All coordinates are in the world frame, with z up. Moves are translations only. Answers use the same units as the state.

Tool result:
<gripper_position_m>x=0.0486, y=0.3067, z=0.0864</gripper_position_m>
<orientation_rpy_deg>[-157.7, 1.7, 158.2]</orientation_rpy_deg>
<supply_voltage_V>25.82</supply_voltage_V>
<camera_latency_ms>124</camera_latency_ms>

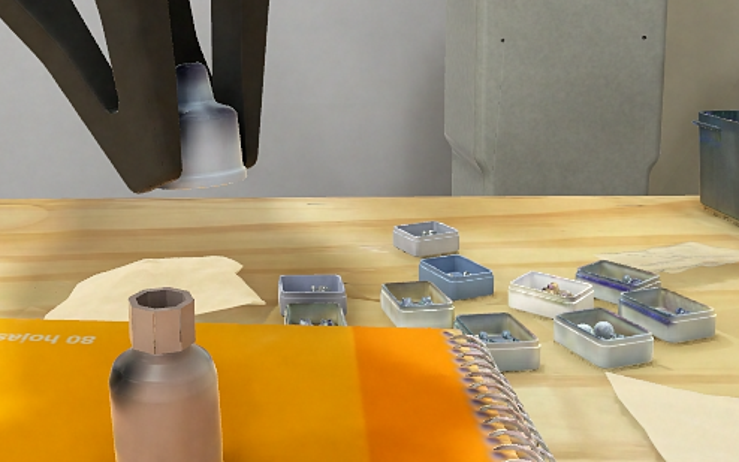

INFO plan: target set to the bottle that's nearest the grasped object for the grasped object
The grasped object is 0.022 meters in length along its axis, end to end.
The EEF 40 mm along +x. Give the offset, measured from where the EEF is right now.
x=0.0400, y=0.0000, z=0.0000
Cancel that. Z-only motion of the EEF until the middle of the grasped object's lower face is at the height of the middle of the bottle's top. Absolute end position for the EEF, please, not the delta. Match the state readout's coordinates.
x=0.0486, y=0.3067, z=0.0634
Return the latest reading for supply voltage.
25.82 V
